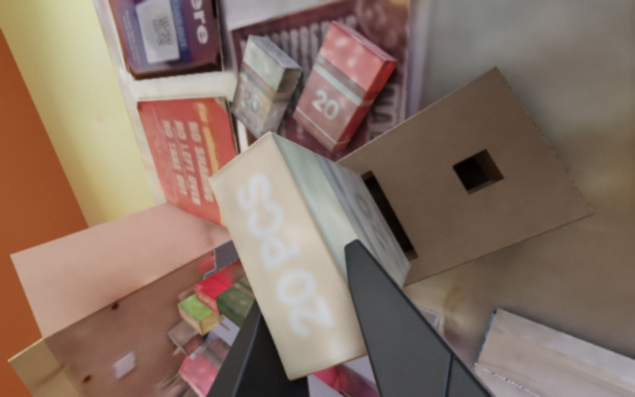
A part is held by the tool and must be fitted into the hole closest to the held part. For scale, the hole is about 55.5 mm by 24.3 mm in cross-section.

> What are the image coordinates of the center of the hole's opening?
(375, 221)
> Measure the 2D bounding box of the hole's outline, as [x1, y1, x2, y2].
[335, 169, 418, 273]
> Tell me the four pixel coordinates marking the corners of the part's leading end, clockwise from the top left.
(324, 194), (359, 173), (411, 266), (370, 284)
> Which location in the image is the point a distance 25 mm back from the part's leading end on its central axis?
(351, 231)
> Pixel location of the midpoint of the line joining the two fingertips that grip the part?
(315, 277)
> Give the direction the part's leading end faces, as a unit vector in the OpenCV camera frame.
[0.40, 0.04, 0.91]
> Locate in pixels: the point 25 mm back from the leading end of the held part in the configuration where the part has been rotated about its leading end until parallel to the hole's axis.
(354, 235)
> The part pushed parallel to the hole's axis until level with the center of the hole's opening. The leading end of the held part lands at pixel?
(369, 224)
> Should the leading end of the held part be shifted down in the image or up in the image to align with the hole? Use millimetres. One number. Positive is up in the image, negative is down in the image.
2.0
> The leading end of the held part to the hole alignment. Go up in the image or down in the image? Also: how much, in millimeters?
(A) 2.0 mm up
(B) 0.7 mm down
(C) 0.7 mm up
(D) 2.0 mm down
A
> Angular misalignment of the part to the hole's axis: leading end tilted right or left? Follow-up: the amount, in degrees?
right, 3.4°
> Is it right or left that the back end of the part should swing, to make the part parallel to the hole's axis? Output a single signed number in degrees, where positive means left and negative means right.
-3.4
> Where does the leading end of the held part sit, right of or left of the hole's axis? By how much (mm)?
left, 3.4 mm
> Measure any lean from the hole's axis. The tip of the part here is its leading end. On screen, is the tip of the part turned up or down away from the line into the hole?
down
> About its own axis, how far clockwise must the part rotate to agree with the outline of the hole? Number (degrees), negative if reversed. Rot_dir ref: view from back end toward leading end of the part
2.0
